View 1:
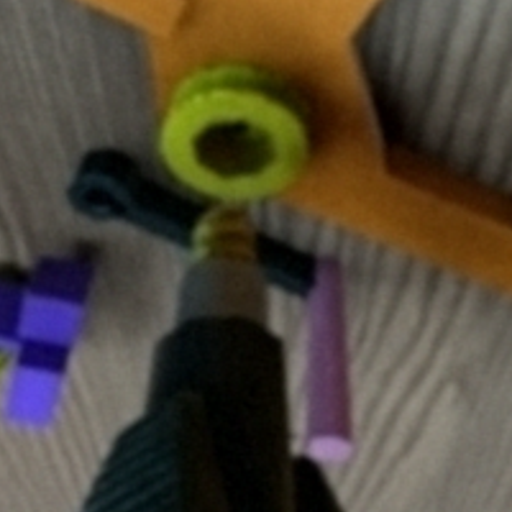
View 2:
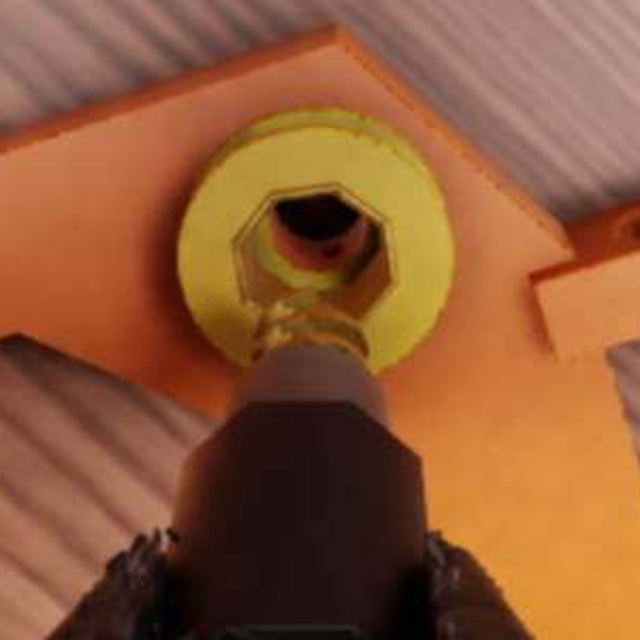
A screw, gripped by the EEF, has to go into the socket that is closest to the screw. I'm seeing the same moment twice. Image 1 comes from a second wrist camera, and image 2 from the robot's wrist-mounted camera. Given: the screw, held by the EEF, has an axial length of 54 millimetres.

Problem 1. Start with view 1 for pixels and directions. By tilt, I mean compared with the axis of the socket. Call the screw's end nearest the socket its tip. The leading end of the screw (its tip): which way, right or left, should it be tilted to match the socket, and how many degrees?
Right, 5°
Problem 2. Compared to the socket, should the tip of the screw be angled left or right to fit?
Right.
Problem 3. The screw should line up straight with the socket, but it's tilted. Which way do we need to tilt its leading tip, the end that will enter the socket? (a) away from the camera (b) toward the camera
b
